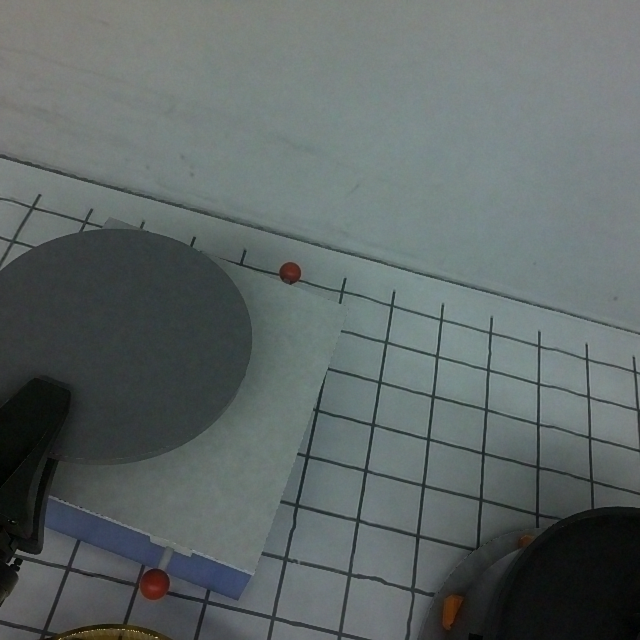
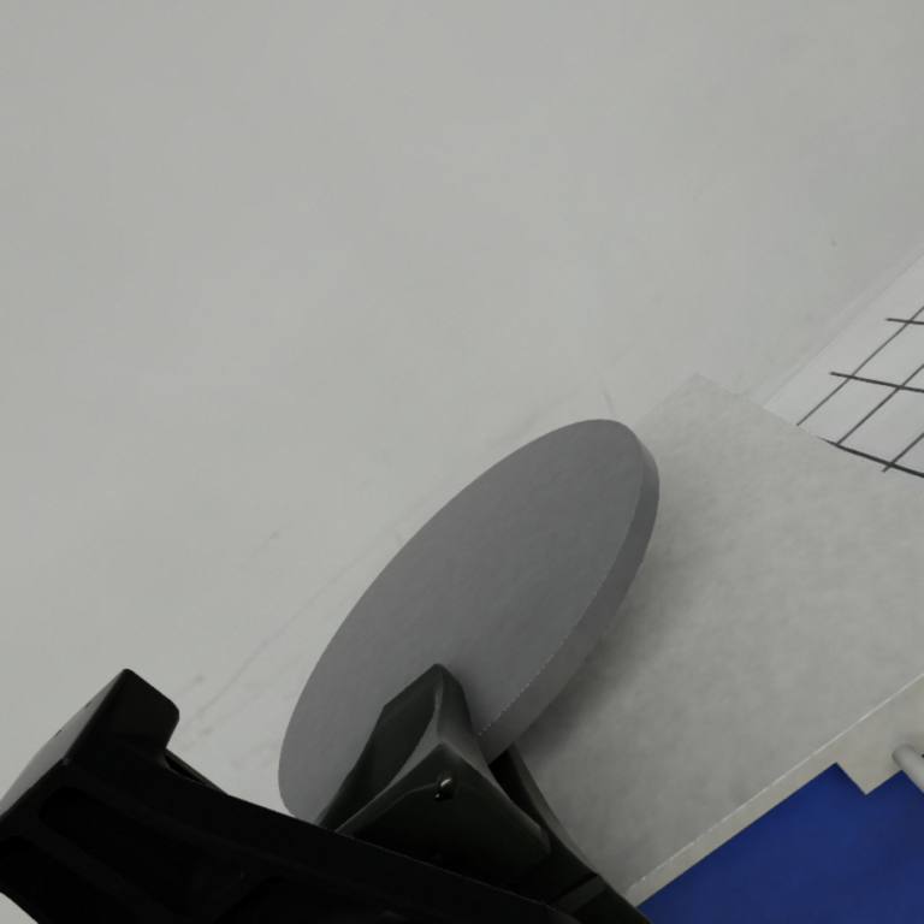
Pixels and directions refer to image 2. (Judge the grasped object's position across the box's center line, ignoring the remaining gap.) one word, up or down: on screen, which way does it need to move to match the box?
up
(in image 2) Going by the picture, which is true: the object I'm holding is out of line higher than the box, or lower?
lower
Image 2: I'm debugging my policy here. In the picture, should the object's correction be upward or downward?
Upward
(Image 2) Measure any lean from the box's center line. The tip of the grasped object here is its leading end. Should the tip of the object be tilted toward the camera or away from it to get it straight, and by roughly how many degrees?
Away from the camera, 4°
